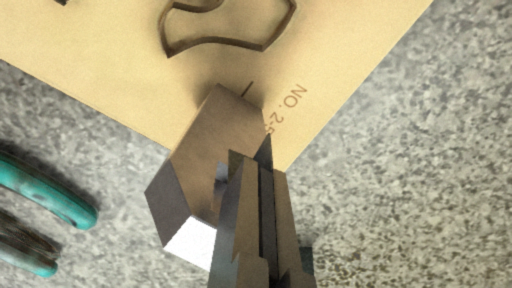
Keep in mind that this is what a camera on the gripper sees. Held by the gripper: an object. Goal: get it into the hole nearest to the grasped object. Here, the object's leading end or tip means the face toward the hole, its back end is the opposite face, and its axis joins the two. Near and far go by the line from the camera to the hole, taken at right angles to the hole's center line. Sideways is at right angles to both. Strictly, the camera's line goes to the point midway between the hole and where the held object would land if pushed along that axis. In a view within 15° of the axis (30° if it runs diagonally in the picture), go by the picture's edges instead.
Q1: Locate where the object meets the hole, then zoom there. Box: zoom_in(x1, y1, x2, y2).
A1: zoom_in(120, 118, 290, 288)
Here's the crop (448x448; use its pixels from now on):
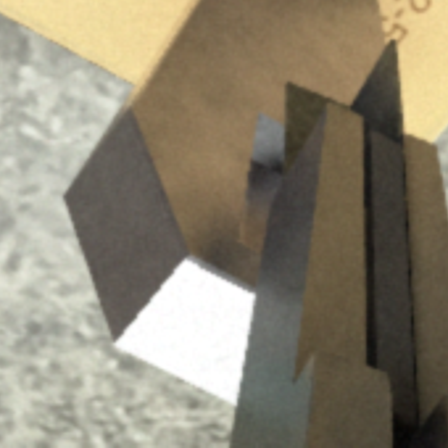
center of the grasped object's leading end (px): [319, 157]
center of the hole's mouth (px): [286, 193]
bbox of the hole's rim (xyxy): [237, 111, 328, 283]
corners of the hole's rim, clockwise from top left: [258, 111], [328, 150], [316, 283], [237, 241]
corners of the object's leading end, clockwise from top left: [285, 85], [352, 113], [357, 237], [281, 209]
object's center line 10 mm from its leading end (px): [357, 94]
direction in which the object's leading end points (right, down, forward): [-0.45, 0.76, 0.47]
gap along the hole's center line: 11.5 mm
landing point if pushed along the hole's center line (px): [267, 218]
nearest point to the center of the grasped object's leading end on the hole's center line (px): [336, 133]
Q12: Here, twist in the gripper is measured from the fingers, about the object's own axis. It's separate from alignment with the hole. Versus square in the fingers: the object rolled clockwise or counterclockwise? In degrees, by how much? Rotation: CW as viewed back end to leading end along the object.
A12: 1 degree counterclockwise
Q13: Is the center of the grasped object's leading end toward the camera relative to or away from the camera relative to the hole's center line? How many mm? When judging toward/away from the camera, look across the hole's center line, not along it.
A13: 6.9 mm toward
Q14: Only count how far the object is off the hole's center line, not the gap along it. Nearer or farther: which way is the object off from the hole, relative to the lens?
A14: Nearer
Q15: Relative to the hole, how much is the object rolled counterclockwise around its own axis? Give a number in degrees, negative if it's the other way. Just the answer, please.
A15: 2
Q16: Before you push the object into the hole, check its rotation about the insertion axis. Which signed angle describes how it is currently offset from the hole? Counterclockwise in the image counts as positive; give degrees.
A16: +2°
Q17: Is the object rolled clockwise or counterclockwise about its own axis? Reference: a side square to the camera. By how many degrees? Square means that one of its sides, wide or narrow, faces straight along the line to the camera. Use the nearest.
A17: 18 degrees counterclockwise
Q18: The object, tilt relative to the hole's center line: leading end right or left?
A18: right
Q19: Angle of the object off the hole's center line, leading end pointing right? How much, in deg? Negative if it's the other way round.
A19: 8
